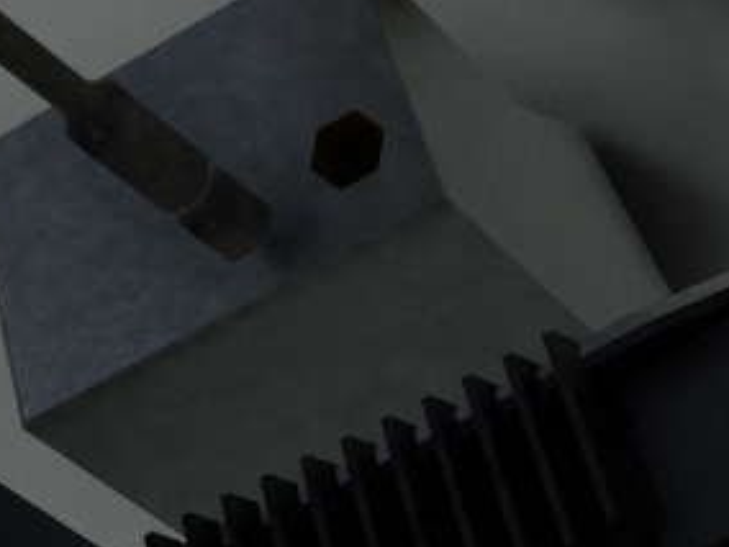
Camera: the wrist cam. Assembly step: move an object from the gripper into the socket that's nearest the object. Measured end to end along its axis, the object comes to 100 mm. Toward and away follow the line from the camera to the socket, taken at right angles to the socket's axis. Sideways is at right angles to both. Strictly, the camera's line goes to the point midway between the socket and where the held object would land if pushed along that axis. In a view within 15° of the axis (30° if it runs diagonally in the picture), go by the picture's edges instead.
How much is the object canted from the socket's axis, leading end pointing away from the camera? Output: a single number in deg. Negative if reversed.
2
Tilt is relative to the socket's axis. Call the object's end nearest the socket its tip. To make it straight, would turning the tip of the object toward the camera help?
Yes
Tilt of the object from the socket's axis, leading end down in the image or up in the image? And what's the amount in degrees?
Up, 1°
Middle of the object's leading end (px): (243, 229)
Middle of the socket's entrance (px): (347, 149)
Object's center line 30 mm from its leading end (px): (67, 91)
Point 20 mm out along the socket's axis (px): (238, 51)
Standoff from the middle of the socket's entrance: 5 mm
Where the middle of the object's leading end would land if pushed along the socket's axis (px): (272, 253)
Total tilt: 2°
